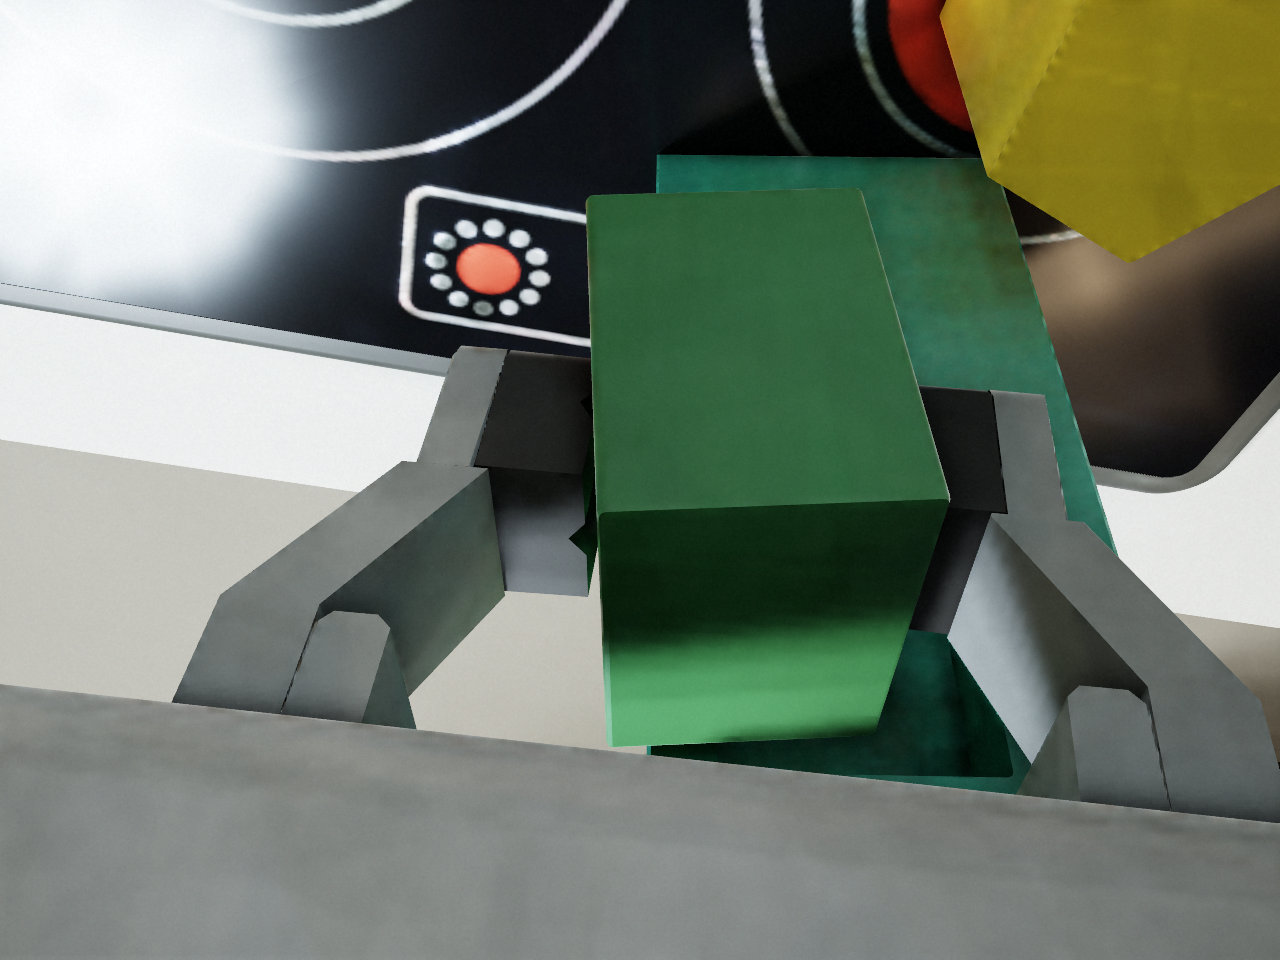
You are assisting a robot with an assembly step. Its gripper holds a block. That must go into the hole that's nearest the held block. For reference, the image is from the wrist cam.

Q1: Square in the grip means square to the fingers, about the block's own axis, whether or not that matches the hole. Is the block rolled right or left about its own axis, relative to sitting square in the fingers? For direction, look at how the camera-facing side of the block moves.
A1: right
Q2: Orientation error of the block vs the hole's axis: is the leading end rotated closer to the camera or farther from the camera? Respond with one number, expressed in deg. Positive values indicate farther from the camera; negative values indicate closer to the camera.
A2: 1
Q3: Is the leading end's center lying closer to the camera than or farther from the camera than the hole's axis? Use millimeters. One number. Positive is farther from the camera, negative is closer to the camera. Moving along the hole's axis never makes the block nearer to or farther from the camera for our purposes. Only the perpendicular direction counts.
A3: -3
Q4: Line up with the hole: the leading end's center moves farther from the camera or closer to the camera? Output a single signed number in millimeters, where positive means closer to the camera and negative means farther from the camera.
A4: -3
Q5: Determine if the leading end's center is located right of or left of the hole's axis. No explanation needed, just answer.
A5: left
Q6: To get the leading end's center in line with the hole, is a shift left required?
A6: no
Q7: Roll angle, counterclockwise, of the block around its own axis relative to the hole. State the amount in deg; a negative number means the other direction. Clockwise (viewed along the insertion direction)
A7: 4
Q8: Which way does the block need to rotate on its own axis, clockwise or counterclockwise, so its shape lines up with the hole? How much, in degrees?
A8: clockwise, 4°
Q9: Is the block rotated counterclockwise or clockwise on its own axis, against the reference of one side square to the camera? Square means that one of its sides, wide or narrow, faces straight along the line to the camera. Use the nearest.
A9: counterclockwise
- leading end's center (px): (722, 581)
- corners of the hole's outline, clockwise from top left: (709, 459), (949, 463), (1014, 777), (717, 772)
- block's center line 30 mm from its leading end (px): (741, 383)
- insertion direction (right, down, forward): [0.00, 0.65, 0.76]
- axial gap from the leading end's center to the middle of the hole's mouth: 4 mm
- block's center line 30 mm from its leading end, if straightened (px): (740, 381)
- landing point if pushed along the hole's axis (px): (720, 604)
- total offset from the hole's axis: 14 mm
